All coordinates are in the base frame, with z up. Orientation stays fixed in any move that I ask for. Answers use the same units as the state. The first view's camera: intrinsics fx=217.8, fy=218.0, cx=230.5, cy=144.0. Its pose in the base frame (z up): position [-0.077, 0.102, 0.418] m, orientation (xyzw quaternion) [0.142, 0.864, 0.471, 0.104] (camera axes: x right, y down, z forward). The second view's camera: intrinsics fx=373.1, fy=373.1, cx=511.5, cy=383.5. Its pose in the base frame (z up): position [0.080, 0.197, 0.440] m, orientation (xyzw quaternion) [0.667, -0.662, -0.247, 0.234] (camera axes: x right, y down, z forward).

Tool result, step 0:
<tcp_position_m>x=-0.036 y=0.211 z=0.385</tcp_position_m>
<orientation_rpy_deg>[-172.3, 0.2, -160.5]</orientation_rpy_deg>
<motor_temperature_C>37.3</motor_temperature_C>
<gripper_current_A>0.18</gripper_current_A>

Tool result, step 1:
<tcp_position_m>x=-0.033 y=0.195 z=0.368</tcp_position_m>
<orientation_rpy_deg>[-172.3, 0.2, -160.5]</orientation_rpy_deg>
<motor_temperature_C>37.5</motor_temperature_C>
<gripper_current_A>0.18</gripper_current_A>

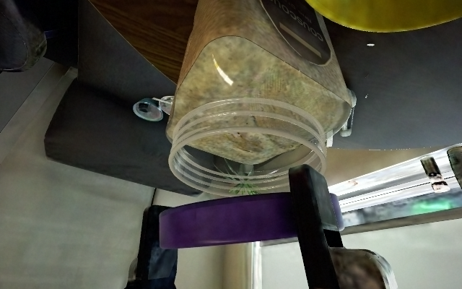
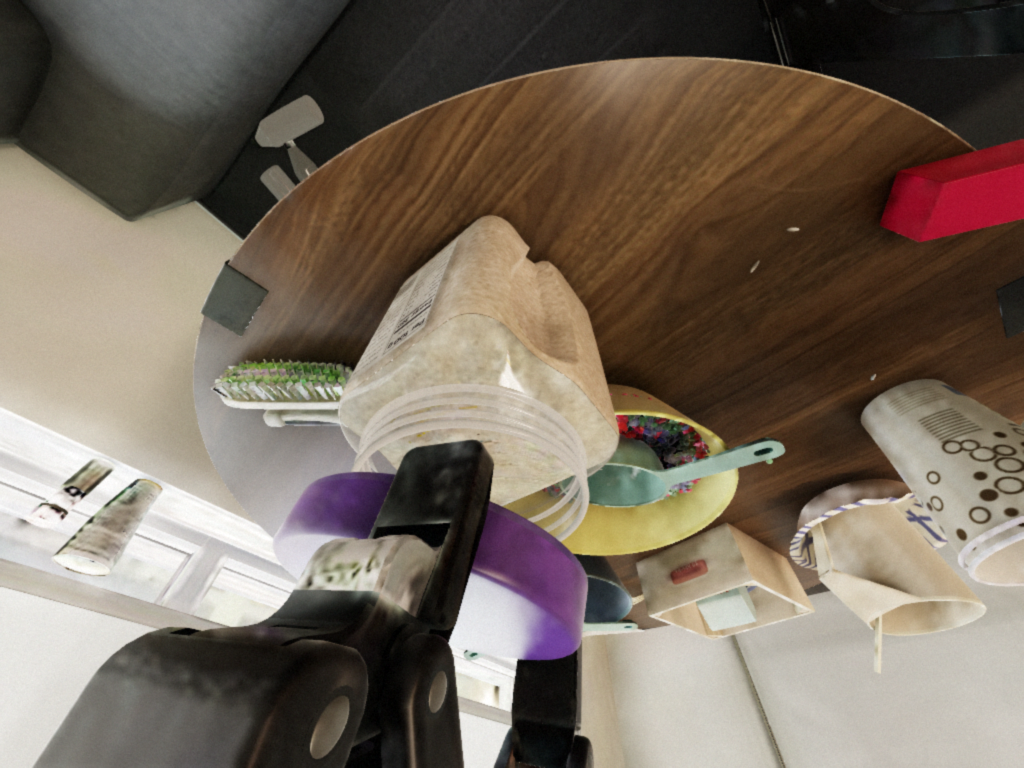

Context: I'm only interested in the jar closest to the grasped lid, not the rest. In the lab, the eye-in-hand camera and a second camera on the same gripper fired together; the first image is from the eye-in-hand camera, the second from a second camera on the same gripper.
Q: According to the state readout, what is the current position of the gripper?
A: x=-0.033 y=0.195 z=0.368
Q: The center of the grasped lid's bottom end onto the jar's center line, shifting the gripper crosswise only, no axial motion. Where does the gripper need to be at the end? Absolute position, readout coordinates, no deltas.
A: x=-0.034 y=0.187 z=0.368
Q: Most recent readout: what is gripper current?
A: 0.18 A
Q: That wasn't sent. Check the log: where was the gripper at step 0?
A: x=-0.036 y=0.211 z=0.385
